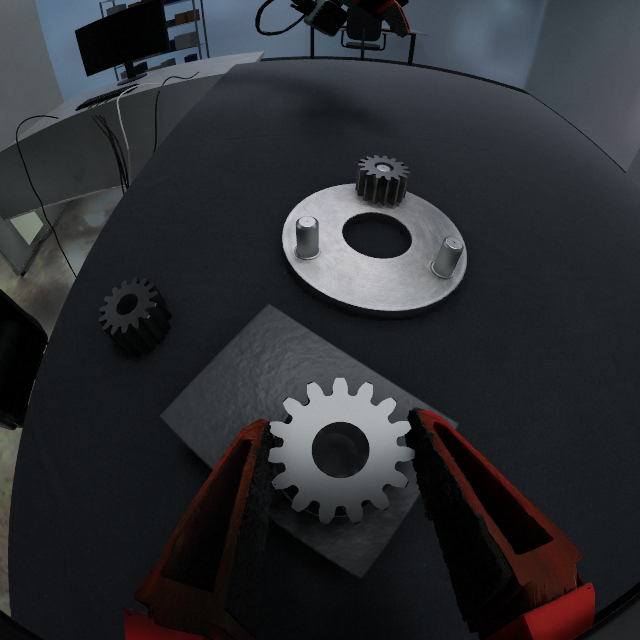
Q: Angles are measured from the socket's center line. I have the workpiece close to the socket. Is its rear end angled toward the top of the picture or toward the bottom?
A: Bottom
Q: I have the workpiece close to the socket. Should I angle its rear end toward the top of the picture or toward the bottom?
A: Top
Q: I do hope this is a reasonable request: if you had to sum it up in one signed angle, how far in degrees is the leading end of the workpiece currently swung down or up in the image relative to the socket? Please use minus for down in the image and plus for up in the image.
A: +6.3°
